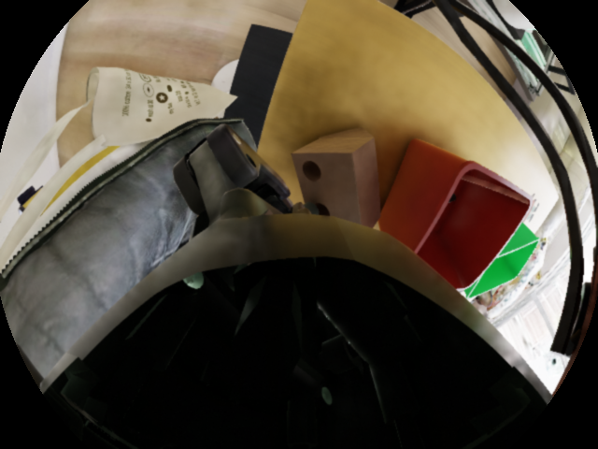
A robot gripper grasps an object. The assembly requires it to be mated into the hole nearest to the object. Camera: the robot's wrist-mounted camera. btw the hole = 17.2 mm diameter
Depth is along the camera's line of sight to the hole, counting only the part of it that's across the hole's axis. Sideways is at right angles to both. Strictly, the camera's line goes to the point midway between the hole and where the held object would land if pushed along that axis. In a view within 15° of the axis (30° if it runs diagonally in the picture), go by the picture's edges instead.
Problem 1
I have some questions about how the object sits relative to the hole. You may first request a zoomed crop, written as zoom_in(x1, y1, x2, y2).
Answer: zoom_in(270, 170, 370, 270)
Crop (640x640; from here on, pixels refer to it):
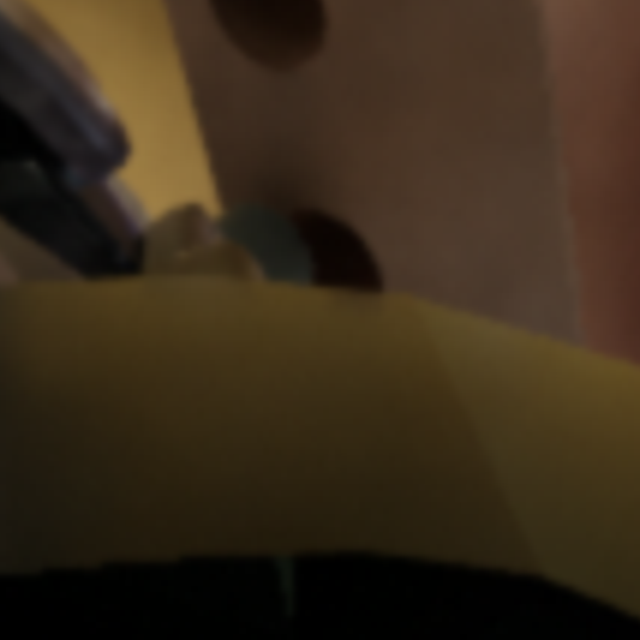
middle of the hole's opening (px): (326, 265)
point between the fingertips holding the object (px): (186, 325)
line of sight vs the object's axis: 46°
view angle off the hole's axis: 50°
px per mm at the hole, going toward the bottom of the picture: 7.6
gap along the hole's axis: 1.8 mm
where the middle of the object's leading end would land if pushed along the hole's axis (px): (275, 243)
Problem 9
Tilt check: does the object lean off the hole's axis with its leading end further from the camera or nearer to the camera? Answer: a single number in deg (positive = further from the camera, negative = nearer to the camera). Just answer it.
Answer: 5
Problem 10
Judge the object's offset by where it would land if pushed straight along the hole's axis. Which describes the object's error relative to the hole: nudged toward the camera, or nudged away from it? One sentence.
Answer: It's nudged away from the camera.
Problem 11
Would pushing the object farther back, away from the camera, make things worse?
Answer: Yes
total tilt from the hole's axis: 5°
